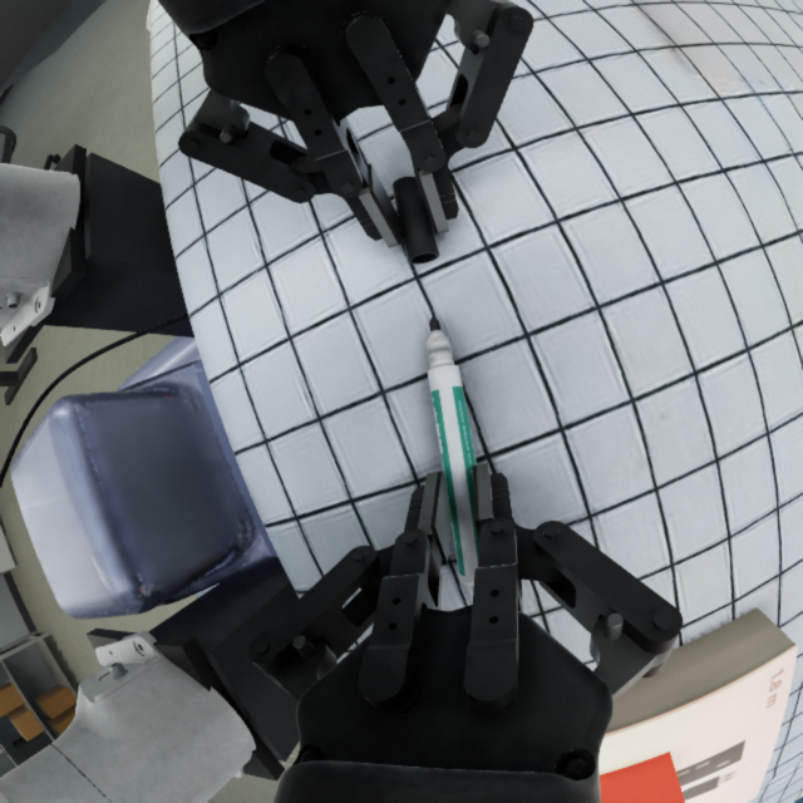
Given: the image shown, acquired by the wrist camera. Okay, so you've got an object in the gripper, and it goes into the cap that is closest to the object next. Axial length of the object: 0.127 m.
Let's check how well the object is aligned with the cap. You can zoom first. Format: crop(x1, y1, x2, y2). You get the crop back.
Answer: crop(350, 210, 490, 350)
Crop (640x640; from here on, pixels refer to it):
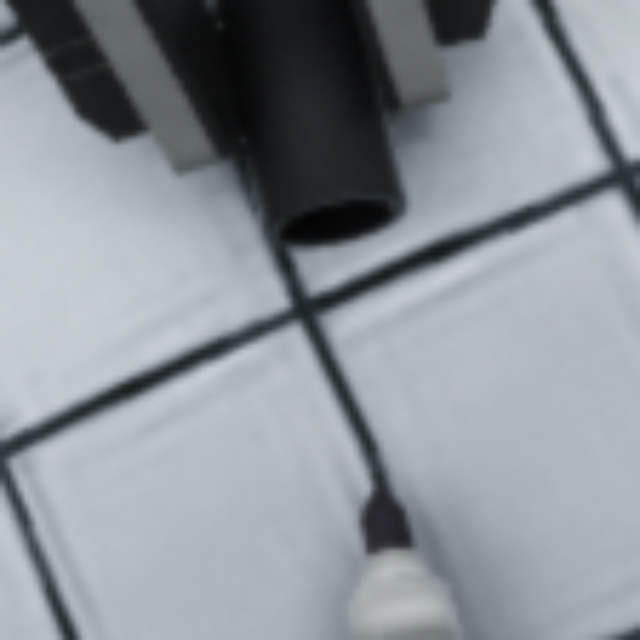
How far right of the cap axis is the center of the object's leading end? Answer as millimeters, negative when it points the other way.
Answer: -2.0
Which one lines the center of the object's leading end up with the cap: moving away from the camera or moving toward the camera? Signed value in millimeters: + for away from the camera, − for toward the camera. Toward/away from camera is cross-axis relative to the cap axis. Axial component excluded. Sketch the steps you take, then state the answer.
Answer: Leading end at (377, 487), cap at (336, 222)
Gap along the axis ≈ 28.0 mm
Pushed straight in, it lands at (321, 241)
Its miss has a component of 14.6 px away from the camera
Scale that way ≈ 2.97 px/mm
Offset = 14.6 / 2.97 = 4.9 mm
Answer: -4.9
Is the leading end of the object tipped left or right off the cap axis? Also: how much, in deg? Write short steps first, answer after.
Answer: Leading end at (377, 487)
10 mm back along its center line: (395, 577)
If it were straight, that would be at (397, 579)
The difference has a component of 2.3 px left
At about 9.61 px/mm, that's 2.3 / 9.61 = 0.2 mm
Its tail end leans asin(0.2 / 10) = 1° that way, so its leading end points right
Answer: Right, 1°
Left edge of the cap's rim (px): (280, 235)
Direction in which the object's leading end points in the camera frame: [-0.16, -0.98, 0.13]
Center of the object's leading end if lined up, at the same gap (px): (395, 475)
